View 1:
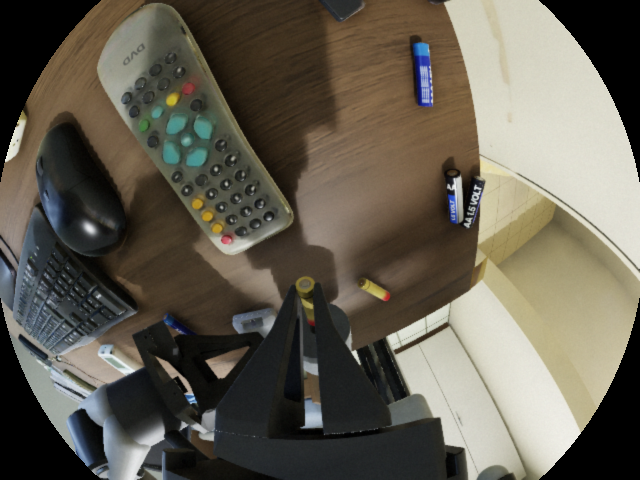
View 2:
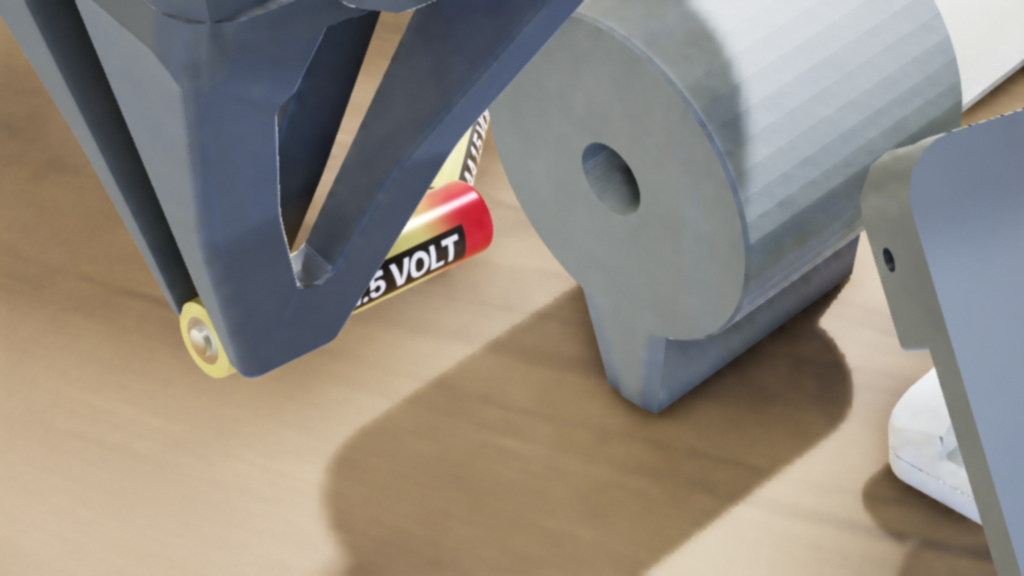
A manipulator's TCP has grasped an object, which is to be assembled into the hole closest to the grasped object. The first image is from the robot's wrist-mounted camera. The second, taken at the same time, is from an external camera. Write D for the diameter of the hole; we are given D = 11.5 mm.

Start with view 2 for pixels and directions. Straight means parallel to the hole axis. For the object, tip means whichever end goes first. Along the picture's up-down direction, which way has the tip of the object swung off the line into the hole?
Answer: Downward

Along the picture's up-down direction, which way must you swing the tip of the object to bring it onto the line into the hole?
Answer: Upward

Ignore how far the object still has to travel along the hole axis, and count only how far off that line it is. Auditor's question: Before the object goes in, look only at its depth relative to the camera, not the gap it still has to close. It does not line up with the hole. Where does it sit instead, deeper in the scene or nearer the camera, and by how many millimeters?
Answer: Nearer the camera, 5.3 mm

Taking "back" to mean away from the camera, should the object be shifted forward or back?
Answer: back

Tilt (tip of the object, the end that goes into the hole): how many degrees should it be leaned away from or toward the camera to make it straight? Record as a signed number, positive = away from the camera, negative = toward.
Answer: -5°

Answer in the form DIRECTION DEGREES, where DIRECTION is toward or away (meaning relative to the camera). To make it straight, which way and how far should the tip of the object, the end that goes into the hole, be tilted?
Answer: toward 5

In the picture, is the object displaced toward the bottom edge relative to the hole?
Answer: No

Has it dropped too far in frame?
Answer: No
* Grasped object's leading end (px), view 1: [314, 319]
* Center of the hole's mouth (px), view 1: [316, 327]
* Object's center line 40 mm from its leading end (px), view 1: [305, 287]
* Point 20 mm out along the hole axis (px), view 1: [312, 313]
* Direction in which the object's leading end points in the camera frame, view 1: [0.10, 0.71, 0.70]
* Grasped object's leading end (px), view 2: [469, 215]
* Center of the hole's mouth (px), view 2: [610, 179]
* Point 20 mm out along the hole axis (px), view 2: [504, 247]
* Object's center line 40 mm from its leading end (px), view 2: [225, 330]
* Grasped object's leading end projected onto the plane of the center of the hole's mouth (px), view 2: [604, 130]
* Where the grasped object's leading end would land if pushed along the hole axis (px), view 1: [319, 336]

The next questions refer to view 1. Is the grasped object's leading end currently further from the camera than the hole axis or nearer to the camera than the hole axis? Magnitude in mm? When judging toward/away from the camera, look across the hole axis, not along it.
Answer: Nearer, 8.2 mm

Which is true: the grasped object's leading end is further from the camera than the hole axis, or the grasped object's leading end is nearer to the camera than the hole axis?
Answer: Nearer
